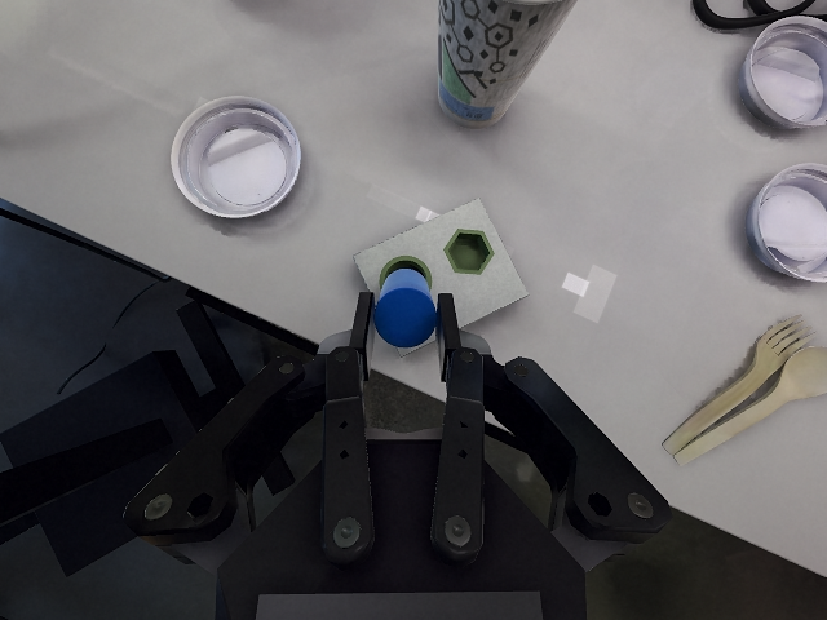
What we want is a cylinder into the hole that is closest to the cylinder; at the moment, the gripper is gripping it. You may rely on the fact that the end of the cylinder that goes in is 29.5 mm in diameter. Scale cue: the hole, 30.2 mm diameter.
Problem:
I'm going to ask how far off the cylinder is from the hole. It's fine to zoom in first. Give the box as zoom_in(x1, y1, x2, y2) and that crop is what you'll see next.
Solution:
zoom_in(310, 200, 480, 370)
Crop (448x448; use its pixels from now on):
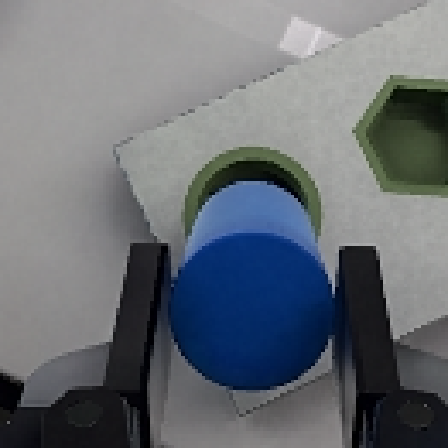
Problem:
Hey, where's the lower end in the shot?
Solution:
(252, 241)
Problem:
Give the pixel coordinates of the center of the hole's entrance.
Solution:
(252, 215)
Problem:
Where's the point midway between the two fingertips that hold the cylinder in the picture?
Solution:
(252, 283)
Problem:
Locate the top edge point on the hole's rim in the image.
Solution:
(252, 158)
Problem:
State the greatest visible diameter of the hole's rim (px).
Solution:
114 px
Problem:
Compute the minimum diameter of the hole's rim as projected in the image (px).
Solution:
112 px
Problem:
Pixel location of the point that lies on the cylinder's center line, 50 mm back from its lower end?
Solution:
(250, 299)
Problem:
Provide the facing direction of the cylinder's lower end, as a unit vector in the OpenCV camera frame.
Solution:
[-0.02, -0.27, 0.96]
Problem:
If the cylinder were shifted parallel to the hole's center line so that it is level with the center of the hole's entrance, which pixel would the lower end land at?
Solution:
(252, 250)
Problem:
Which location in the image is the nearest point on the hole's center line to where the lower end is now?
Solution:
(253, 203)
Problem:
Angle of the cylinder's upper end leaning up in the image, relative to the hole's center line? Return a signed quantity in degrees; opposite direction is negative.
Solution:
-21
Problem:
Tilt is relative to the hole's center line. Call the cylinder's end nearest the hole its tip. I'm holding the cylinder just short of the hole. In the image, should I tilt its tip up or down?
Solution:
Down
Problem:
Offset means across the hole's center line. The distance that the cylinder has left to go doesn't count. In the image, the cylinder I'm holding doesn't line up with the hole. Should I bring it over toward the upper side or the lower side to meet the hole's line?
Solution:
upper
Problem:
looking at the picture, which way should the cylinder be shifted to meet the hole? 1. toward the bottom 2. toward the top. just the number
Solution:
2
